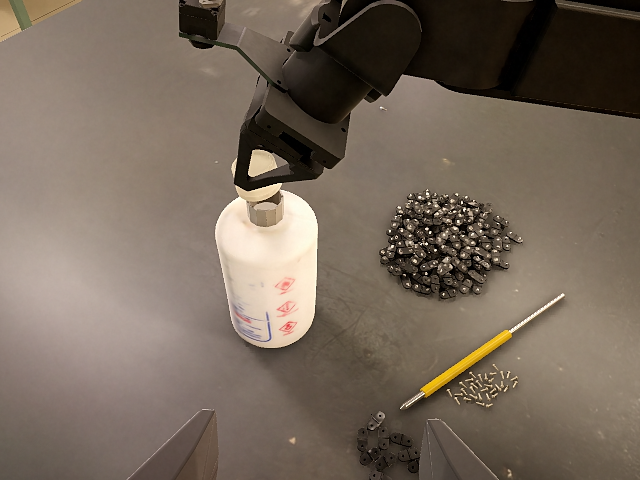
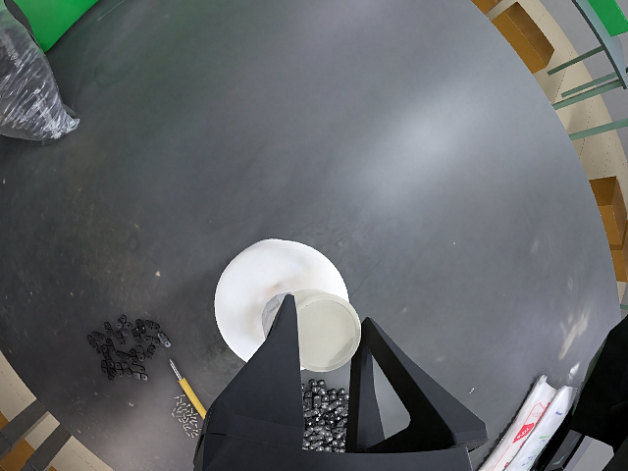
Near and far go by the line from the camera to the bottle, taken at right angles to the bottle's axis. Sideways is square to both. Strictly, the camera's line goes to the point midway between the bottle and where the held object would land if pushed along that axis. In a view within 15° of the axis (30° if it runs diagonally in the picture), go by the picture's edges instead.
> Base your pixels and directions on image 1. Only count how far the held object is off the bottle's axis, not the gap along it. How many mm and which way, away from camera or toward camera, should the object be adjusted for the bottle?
8 mm toward the camera.
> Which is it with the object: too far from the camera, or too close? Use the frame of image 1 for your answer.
Too far from the camera, 8 mm.
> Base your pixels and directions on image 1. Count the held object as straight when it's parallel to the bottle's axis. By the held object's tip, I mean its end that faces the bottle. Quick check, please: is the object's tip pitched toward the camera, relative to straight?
Yes
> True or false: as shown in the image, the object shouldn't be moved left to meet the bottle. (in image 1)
True
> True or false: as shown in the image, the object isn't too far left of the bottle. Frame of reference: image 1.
False
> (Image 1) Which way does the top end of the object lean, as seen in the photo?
Left
